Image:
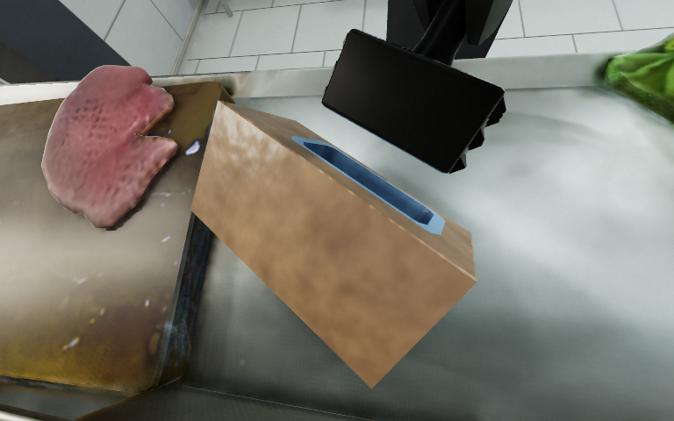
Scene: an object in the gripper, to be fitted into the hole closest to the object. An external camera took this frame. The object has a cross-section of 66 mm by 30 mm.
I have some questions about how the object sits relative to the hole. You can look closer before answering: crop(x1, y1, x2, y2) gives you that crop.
crop(140, 0, 550, 410)
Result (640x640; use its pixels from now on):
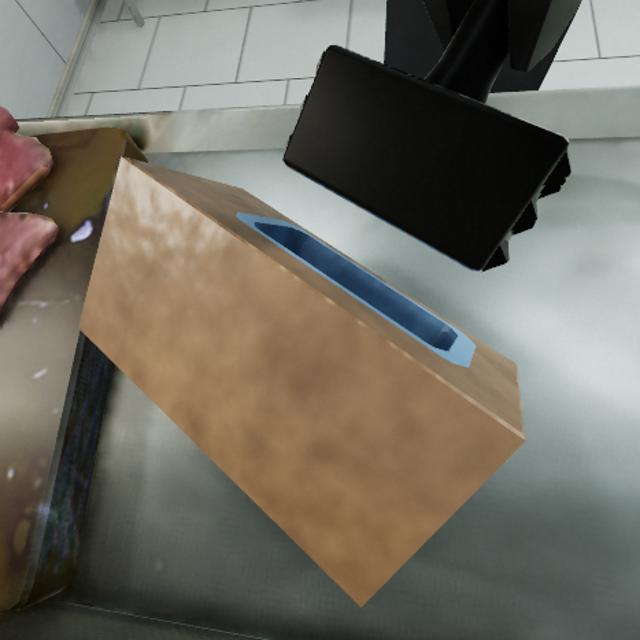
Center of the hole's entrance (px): (356, 278)
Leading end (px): (385, 218)
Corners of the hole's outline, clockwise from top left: (245, 220), (297, 228), (460, 333), (446, 355)
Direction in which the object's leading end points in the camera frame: [-0.43, 0.81, 0.40]
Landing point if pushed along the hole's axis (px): (351, 277)
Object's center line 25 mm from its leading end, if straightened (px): (437, 127)
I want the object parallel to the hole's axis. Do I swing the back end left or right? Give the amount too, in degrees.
Right, 1°
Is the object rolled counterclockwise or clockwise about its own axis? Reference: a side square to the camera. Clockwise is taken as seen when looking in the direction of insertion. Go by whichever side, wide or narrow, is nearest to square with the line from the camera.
Clockwise
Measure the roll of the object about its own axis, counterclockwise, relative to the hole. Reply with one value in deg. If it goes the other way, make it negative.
-1
